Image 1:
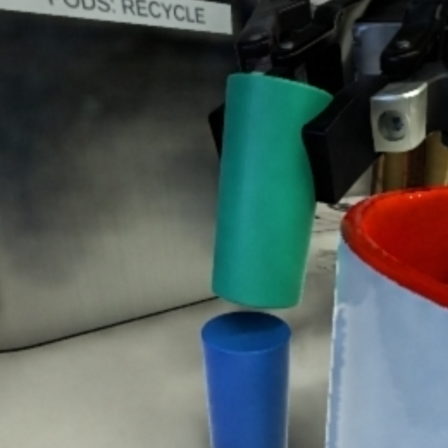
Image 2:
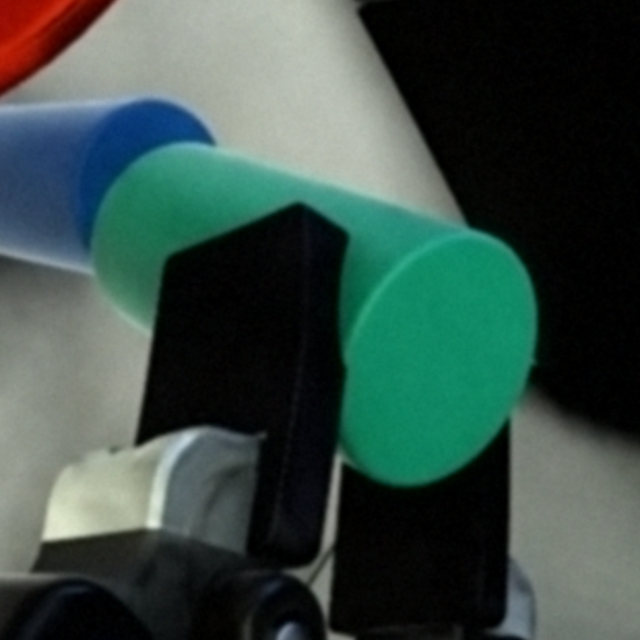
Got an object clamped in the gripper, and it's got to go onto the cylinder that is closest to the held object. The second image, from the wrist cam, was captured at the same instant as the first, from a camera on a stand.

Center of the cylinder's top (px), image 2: [155, 191]

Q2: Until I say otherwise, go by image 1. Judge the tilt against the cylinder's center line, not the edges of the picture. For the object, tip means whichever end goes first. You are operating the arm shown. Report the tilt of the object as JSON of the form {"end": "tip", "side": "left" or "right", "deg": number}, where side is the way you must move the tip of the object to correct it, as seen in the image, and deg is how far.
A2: {"end": "tip", "side": "right", "deg": 7.3}
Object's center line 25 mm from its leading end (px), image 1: [266, 216]
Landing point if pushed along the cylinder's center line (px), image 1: [256, 321]
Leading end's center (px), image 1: [256, 295]

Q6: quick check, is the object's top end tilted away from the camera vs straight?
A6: yes

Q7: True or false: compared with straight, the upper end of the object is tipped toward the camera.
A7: False
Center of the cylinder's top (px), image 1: [246, 329]

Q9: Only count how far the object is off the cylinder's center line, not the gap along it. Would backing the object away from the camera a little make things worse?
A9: Yes

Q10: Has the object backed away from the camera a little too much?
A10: Yes
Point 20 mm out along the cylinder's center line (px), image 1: [245, 271]
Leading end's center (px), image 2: [178, 237]

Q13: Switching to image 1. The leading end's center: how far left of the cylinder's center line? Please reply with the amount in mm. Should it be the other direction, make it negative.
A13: -3.4

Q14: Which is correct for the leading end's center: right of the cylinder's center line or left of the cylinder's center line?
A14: Right
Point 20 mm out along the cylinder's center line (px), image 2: [233, 197]
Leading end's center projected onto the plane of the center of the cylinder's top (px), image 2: [143, 232]
